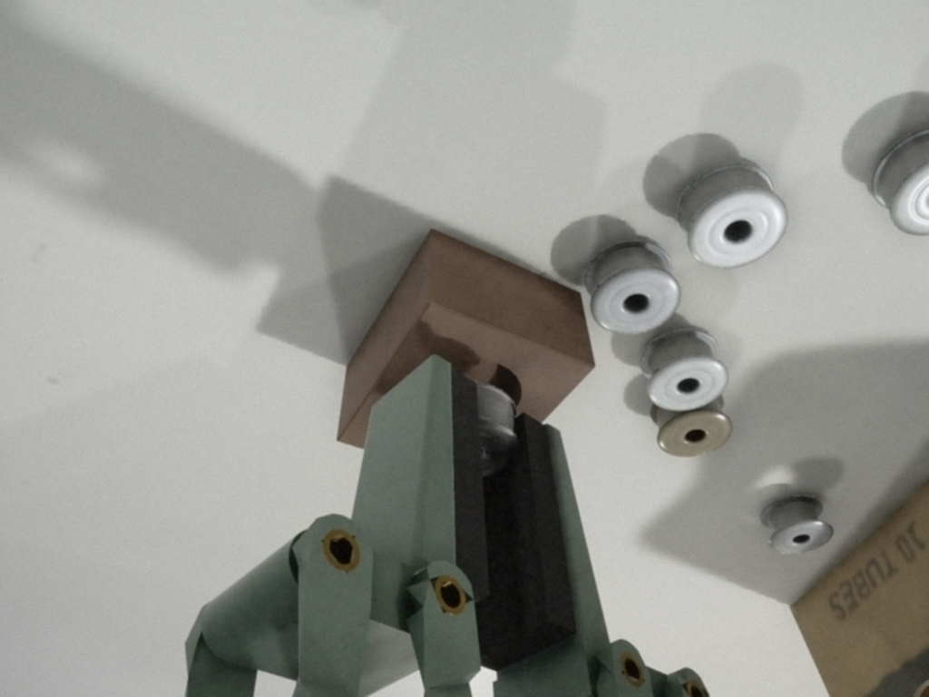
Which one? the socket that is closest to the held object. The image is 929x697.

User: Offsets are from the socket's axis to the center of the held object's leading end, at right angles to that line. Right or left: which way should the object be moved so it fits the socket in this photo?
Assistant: right
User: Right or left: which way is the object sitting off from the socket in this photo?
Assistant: left
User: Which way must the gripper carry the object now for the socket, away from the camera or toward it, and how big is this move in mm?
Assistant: Away from the camera, 4 mm.
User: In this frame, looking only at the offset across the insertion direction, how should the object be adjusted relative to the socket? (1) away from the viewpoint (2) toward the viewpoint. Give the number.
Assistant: 1
